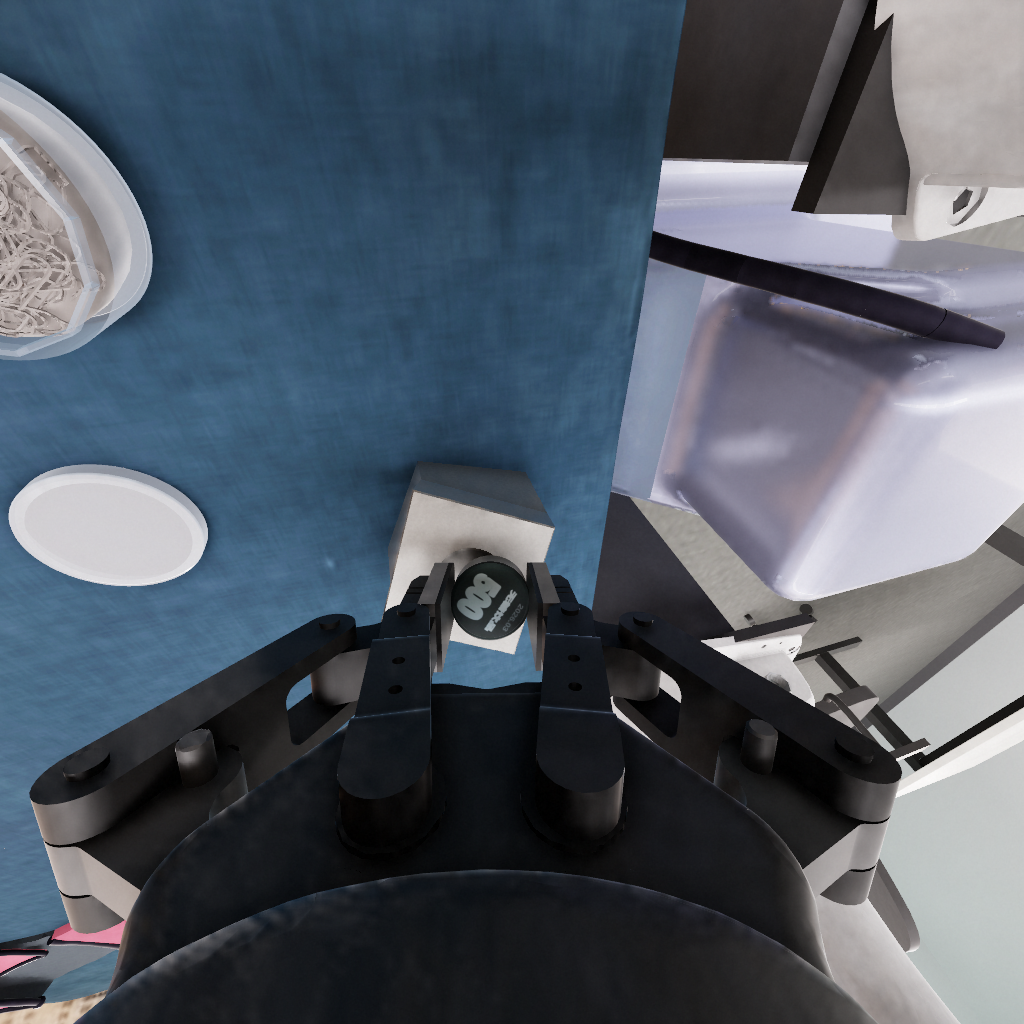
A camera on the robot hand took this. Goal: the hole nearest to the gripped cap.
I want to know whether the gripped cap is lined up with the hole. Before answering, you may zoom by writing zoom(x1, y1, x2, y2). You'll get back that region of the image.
zoom(370, 450, 580, 660)
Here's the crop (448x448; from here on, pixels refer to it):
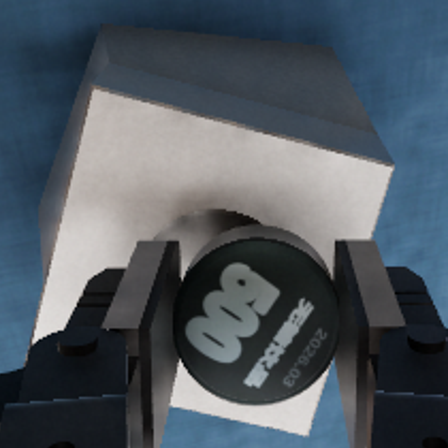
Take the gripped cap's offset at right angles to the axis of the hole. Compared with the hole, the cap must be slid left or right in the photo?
Left
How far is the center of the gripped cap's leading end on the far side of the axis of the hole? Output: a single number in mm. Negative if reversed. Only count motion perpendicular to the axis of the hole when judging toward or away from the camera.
0
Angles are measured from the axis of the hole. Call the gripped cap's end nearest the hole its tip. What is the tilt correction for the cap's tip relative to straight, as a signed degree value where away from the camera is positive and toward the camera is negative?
-11°
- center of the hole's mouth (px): (215,281)
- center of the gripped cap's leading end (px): (257,301)
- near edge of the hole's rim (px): (216,209)
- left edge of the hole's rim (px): (138,281)
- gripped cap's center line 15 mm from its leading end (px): (257,323)
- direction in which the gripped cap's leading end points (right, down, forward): [-0.04, -0.05, 1.00]
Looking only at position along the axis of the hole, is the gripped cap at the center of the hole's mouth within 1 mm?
no
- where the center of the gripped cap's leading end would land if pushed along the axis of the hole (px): (256,280)
